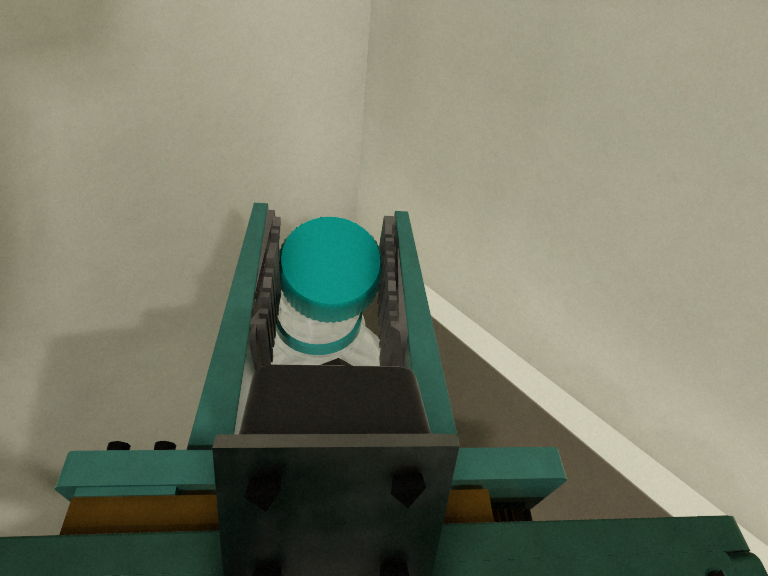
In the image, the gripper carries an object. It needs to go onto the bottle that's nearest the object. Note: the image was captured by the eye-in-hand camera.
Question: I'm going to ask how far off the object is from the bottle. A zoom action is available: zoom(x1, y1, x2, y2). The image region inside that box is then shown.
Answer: zoom(220, 170, 410, 360)
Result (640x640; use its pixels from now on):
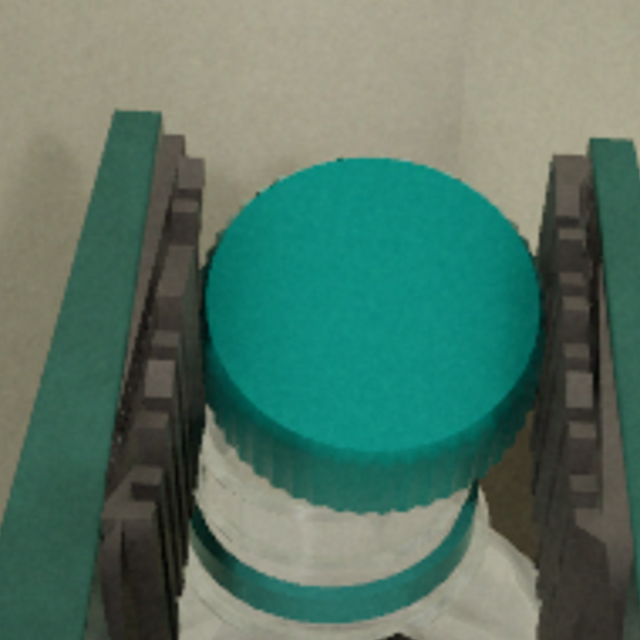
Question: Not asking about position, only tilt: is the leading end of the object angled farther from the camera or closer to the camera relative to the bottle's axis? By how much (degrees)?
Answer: 19° farther
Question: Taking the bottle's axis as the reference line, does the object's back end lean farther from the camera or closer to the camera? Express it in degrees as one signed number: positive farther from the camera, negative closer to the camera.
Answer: -19
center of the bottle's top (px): x=332, y=404
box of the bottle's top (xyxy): [186, 307, 475, 515]
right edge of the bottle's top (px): x=477, y=405
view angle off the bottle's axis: 44°
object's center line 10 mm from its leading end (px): x=374, y=308
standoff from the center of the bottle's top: 6.4 mm
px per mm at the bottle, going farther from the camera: 7.4
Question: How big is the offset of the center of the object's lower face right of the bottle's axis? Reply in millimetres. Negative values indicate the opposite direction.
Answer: 3.6
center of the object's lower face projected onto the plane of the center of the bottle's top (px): x=370, y=404
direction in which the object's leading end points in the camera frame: [-0.13, 0.41, 0.90]
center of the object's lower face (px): x=371, y=357
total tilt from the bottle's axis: 19°
